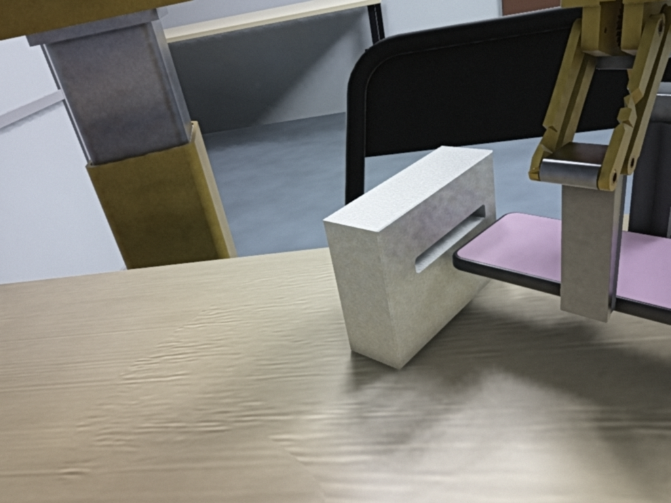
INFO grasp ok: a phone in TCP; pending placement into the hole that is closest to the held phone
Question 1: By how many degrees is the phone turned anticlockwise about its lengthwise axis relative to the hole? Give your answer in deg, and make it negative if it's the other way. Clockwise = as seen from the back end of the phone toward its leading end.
-3
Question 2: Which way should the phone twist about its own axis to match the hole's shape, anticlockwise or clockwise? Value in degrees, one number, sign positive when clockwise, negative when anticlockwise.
-3
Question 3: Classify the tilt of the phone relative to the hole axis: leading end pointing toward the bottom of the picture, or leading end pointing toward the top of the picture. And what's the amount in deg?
1 degree up
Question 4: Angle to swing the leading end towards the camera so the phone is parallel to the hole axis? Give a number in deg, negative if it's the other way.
0
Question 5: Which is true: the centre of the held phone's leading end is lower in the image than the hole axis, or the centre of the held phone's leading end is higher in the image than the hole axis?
Higher
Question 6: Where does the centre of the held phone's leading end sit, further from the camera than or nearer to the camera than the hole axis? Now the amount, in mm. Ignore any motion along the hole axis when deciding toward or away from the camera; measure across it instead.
25.5 mm further
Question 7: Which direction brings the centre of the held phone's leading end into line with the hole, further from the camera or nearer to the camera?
Nearer
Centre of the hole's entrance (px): (452, 236)
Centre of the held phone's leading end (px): (479, 237)
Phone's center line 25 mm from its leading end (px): (517, 245)
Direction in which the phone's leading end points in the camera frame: [-0.73, -0.21, 0.66]
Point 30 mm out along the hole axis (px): (499, 246)
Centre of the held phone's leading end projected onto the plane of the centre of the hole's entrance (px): (474, 236)
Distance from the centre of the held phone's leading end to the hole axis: 25.6 mm
